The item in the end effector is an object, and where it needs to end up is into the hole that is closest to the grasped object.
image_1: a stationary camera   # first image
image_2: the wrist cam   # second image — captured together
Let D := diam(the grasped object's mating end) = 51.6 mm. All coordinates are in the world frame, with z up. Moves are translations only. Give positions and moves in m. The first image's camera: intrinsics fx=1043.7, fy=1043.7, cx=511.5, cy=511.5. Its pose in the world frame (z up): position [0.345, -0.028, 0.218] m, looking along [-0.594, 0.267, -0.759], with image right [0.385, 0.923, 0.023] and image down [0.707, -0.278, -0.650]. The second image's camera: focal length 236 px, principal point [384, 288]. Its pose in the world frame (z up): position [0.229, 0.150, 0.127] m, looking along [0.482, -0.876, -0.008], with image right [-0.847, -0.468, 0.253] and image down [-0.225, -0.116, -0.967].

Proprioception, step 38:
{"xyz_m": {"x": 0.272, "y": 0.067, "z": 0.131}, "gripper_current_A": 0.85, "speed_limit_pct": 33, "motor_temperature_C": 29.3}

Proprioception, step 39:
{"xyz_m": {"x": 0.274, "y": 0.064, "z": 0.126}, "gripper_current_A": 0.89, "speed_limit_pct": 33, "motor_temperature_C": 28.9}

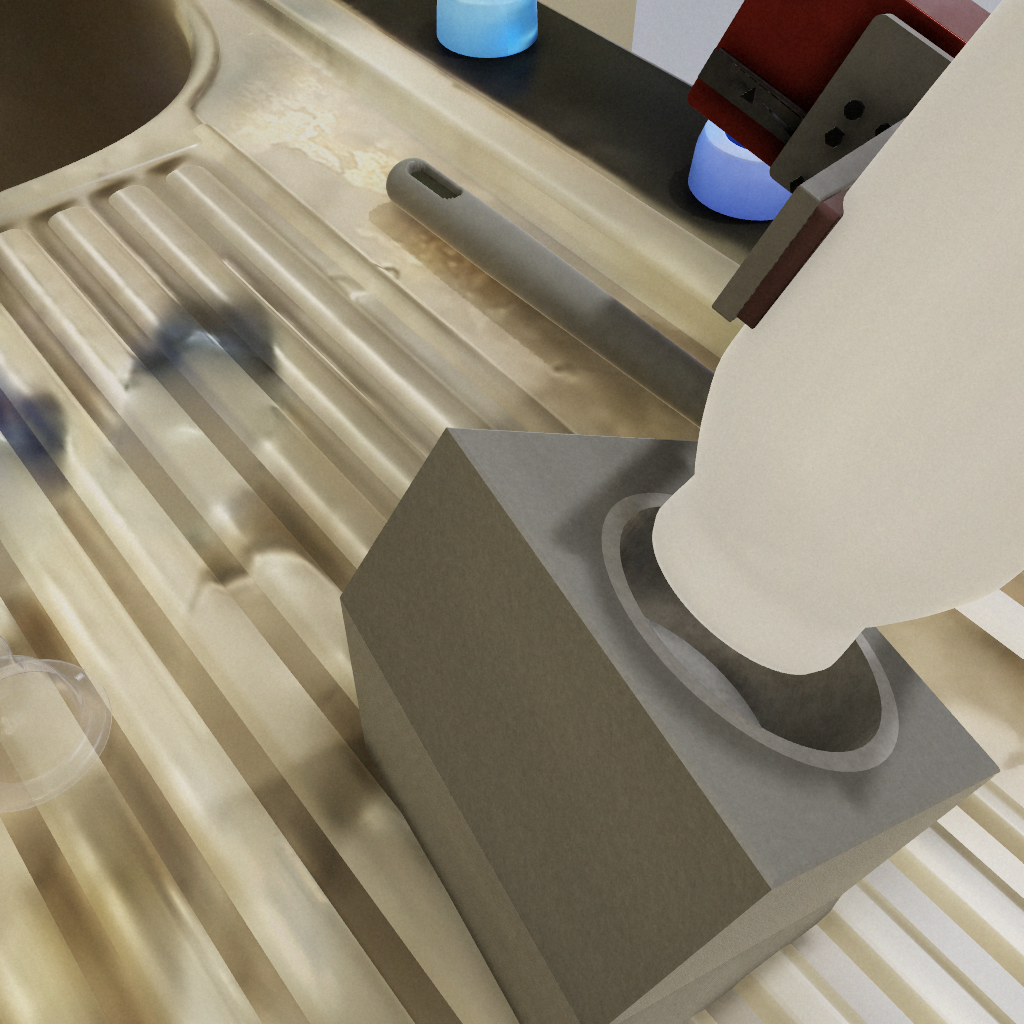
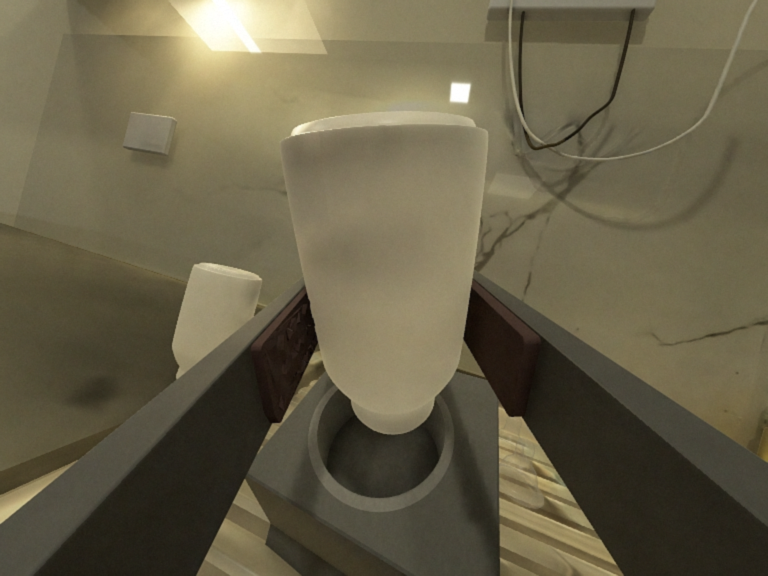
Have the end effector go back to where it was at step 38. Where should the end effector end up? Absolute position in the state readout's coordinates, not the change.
{"x": 0.272, "y": 0.067, "z": 0.131}
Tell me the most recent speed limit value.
33%
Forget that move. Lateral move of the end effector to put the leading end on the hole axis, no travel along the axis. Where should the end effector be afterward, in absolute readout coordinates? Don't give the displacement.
{"x": 0.275, "y": 0.072, "z": 0.121}
